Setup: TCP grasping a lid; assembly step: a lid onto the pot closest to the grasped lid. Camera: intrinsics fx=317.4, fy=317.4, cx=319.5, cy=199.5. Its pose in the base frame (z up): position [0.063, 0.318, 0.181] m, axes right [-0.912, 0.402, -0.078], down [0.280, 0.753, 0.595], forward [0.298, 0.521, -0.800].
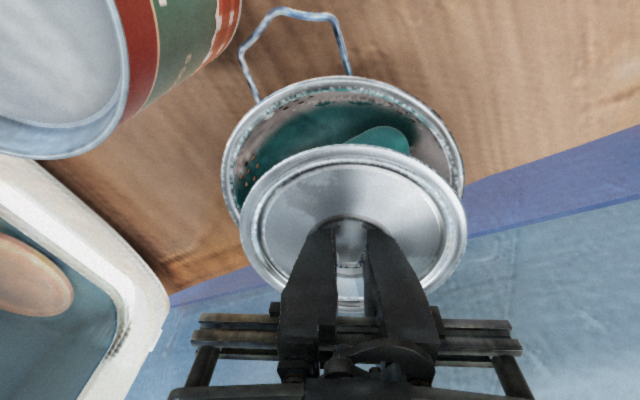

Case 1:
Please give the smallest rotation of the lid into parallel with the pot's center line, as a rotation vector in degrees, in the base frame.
[-1, 0, 0]
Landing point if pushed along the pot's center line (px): [349, 239]
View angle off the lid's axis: 44°
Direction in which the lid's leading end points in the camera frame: [0.09, -0.59, 0.80]
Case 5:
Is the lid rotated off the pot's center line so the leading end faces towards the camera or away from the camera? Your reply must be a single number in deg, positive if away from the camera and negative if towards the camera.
0
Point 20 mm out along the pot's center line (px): [337, 232]
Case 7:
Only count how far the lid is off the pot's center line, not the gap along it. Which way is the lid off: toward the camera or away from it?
Away from the camera, 22.3 mm.
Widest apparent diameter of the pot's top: 246 px
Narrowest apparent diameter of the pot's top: 202 px
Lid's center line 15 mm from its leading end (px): [348, 267]
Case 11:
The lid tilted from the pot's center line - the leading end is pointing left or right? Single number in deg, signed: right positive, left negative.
+1
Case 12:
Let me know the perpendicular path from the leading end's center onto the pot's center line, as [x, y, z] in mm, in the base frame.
[-3.7, -22.6, 0.0]
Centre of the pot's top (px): [338, 200]
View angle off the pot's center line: 37°
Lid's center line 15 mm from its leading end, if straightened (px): [349, 267]
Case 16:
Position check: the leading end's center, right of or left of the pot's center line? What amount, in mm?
Right, 5.2 mm
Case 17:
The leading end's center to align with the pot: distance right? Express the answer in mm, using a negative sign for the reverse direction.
-5.2
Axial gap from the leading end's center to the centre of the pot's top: 2.0 mm
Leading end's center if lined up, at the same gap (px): [338, 203]
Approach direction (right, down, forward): [0.08, -0.60, 0.80]
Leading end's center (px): [349, 242]
